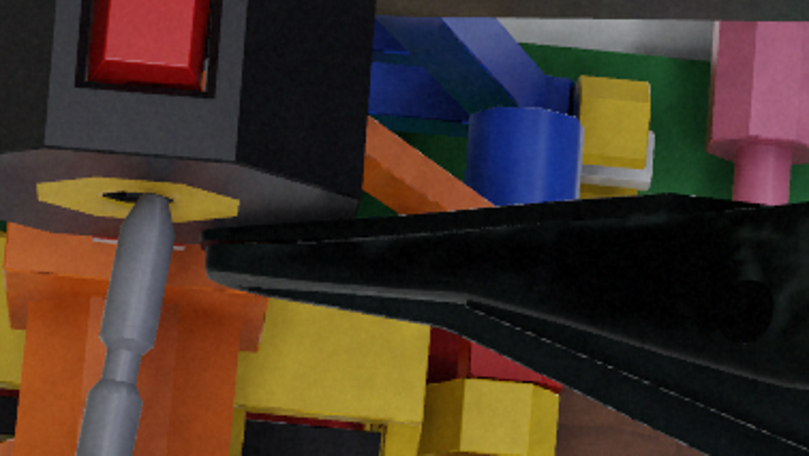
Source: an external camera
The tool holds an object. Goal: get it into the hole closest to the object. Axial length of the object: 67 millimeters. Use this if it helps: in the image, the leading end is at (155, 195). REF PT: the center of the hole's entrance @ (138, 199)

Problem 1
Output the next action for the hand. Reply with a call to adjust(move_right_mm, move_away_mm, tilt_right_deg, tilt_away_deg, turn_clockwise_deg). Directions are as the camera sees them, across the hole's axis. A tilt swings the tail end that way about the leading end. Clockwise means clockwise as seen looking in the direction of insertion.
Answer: adjust(-1.8, 7.0, 7, -1, 0)
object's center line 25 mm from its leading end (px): (110, 421)
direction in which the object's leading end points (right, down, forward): [0.18, -0.97, 0.14]
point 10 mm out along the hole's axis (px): (131, 288)
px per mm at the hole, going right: 9.1

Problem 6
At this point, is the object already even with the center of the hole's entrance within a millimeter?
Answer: yes
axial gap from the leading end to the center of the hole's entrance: 0.8 mm
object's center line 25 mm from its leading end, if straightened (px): (137, 424)
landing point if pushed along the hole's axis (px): (155, 187)
